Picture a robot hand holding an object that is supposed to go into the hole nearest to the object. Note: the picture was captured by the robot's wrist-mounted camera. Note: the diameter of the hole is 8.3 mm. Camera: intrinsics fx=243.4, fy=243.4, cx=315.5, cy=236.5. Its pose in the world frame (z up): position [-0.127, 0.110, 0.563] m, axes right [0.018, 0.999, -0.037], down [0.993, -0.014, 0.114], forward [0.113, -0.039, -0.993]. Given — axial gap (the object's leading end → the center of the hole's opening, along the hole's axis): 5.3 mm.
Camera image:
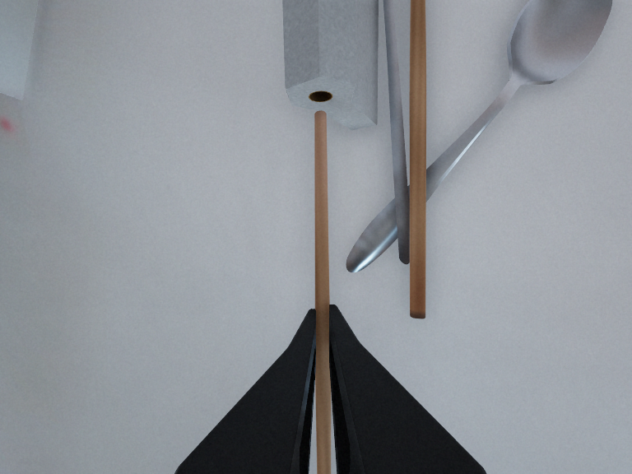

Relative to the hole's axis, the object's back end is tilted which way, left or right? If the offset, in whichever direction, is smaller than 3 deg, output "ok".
ok
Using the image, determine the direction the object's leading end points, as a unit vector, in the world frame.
[-0.99, 0.01, 0.11]
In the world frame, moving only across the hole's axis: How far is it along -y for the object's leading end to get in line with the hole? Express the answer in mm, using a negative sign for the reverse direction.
0
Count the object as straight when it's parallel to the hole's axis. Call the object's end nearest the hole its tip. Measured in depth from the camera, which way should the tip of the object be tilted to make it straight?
Away from the camera
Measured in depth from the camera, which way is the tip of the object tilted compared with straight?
Toward the camera
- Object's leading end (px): [320, 111]
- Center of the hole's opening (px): [320, 96]
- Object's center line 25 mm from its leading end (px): [321, 179]
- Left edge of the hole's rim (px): [309, 97]
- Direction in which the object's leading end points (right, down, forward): [-0.01, -0.98, -0.22]
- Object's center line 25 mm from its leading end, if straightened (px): [321, 178]
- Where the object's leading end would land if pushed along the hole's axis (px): [320, 97]
